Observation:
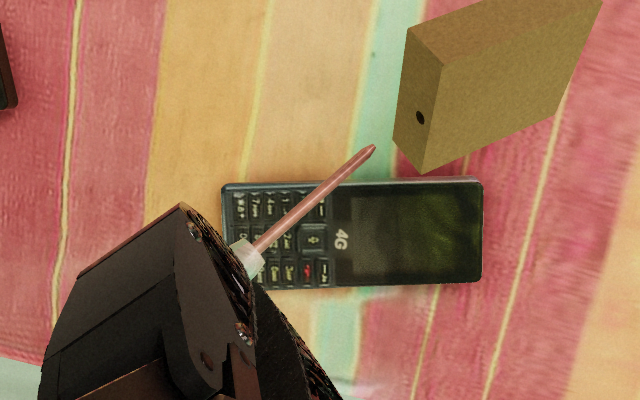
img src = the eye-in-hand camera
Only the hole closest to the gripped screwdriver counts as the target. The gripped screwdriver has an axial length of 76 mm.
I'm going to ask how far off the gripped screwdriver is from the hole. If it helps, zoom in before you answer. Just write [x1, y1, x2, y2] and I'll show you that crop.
[270, 40, 490, 260]
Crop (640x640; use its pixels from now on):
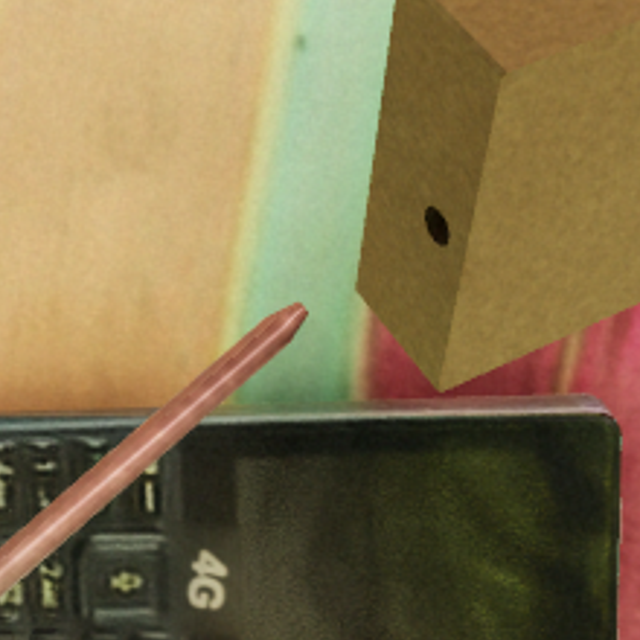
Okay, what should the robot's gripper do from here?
Swing the gripped screwdriver's back end 17° toward the top of the picture, pivoting on its leading end. Move the gripped screwdriver 2.6 mm toward the top of the picture and 2.4 mm away from the viewer. Then push it straight in.
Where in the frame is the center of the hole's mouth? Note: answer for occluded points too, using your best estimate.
(437, 226)
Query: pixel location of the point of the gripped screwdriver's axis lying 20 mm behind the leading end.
(172, 421)
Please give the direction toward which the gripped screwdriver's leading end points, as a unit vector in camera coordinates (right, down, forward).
[0.72, -0.63, 0.28]
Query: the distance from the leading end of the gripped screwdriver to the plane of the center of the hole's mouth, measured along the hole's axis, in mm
20.5 mm
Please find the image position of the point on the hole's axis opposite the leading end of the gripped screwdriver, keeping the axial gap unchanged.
(285, 290)
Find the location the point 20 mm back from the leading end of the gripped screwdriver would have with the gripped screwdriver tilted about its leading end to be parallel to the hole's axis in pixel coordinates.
(143, 375)
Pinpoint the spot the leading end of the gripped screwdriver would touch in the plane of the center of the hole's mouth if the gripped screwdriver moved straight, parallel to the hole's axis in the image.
(454, 243)
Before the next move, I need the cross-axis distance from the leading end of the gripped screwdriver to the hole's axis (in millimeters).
3.5 mm
